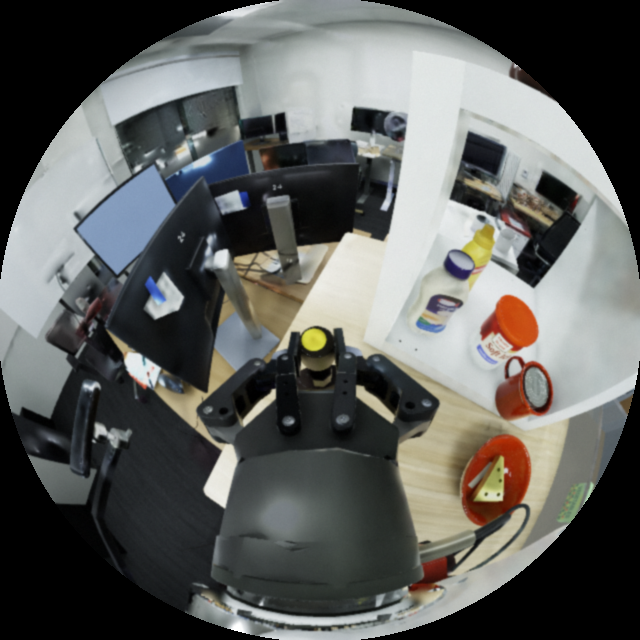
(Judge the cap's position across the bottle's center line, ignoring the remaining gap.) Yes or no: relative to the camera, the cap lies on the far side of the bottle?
Yes
